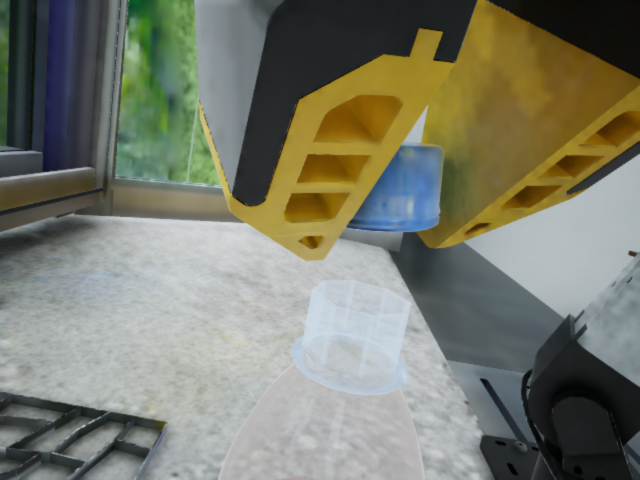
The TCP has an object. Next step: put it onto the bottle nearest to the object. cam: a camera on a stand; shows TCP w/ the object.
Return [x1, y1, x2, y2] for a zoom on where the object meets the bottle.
[250, 160, 460, 370]
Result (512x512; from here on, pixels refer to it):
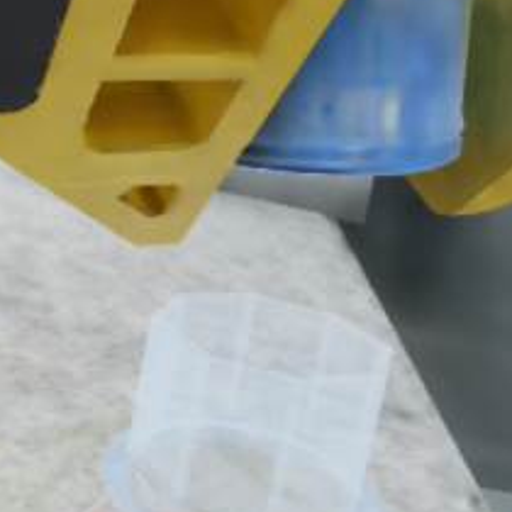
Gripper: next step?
Tilt the object's upper end 6.5 deg to the right and 2.9 deg further from the camera, pivoting on its bottom. Move the object 1.1 mm to the right and 1.5 mm nearer to the camera. Then push it straight on.
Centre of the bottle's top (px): (274, 333)
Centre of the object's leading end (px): (301, 141)
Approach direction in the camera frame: [-0.17, 0.96, 0.22]
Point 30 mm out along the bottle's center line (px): (329, 56)
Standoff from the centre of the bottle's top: 20.8 mm
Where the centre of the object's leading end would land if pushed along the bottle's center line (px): (264, 327)
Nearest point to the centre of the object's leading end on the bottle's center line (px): (312, 145)
